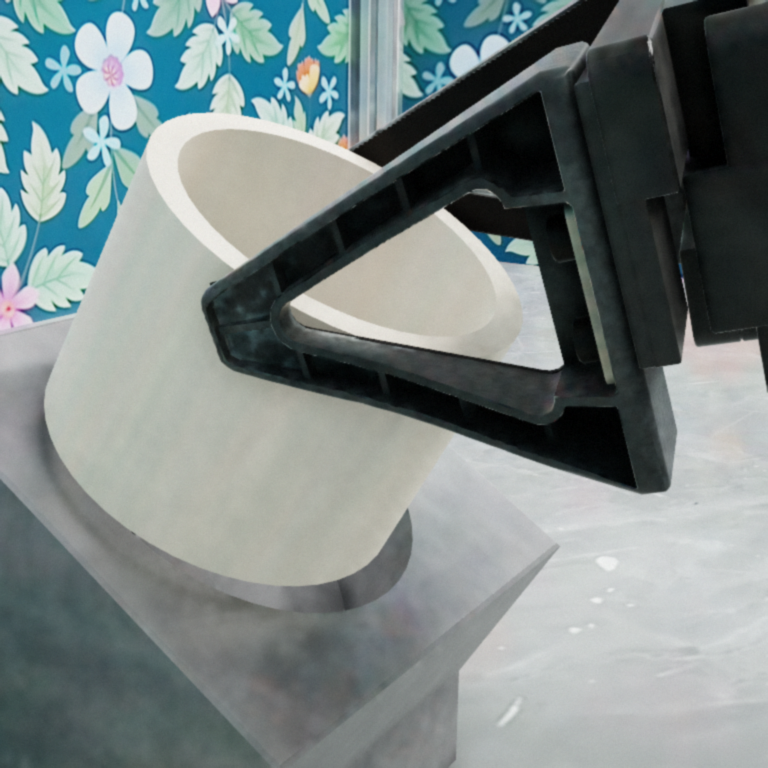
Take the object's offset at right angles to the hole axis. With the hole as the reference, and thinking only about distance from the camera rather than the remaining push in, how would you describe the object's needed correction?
Further from the camera

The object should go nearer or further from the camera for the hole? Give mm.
Further, 8.3 mm.

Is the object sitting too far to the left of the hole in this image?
Yes

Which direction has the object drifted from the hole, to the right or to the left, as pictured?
It has drifted to the left.

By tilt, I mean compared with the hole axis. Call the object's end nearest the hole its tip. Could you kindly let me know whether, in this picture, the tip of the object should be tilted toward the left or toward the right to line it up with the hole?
The tip should be tilted toward the left.

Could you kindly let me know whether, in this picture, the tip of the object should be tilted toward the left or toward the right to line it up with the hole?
The tip should be tilted toward the left.
